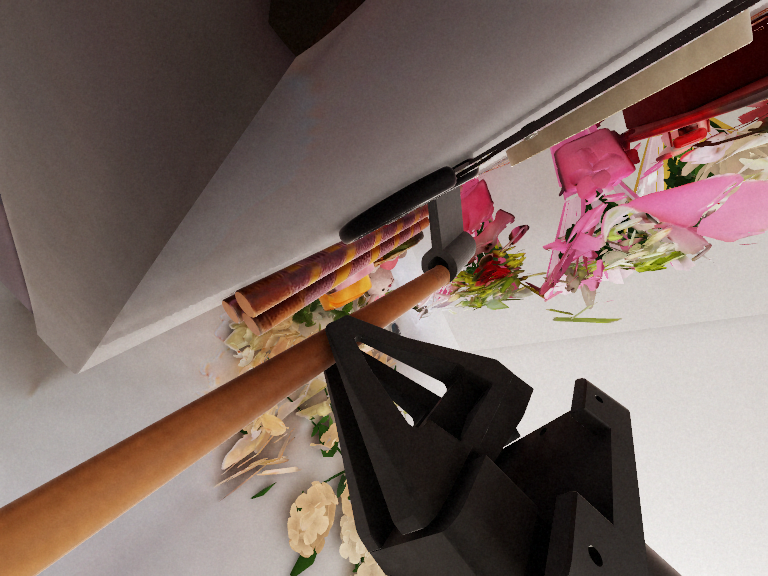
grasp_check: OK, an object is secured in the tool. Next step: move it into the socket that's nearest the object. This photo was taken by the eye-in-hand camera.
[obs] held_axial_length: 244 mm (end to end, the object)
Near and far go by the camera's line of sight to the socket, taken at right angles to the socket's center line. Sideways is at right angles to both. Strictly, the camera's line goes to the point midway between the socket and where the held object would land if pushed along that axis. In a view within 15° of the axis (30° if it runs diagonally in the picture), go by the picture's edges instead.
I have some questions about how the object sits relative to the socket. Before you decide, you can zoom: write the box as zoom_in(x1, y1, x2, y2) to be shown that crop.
zoom_in(390, 230, 490, 330)
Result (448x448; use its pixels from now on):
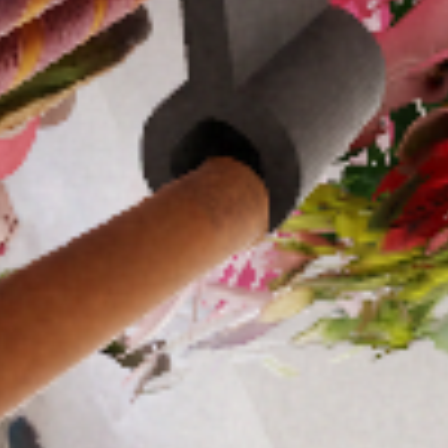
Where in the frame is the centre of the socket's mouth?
[216, 167]
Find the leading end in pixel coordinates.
[228, 203]
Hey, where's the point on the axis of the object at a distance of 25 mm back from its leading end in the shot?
[165, 243]
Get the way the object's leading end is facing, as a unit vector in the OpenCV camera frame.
[0.62, -0.32, 0.71]
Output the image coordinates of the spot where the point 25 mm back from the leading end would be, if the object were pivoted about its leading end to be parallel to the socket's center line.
[174, 262]
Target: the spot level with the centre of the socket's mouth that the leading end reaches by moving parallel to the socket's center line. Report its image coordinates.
[245, 185]
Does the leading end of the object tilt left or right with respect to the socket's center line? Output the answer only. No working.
right
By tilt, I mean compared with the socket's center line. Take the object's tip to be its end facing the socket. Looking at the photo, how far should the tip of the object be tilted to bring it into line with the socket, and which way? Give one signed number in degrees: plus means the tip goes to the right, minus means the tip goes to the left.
-8.1°
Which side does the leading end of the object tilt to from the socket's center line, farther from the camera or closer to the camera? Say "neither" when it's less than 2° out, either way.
farther
